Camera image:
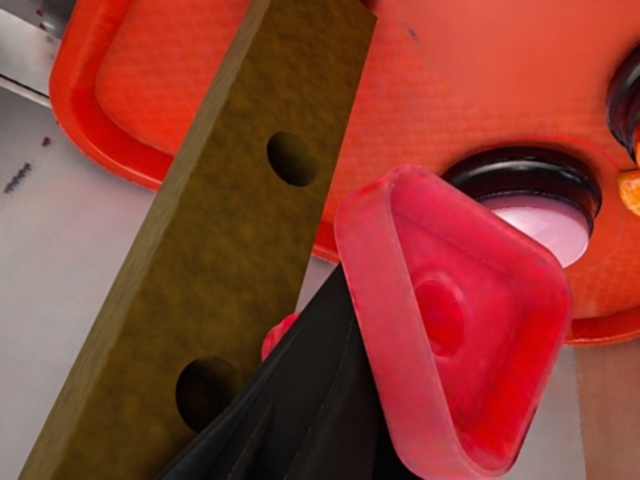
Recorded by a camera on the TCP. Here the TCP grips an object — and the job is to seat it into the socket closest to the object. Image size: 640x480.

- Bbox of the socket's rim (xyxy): [175, 356, 246, 436]
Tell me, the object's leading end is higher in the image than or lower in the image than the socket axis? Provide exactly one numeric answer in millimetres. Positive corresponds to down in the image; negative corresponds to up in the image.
-1.8
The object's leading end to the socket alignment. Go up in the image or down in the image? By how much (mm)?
Down, 1.8 mm
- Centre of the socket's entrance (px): (212, 395)
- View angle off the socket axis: 30°
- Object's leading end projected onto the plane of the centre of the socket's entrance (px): (246, 374)
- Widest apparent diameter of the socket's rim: 81 px
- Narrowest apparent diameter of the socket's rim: 71 px
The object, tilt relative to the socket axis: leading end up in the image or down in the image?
Up
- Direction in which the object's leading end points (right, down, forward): [-0.61, 0.29, 0.73]
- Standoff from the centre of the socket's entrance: 18.0 mm
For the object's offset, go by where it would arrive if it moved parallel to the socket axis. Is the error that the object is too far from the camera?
Yes
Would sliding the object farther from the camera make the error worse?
Yes
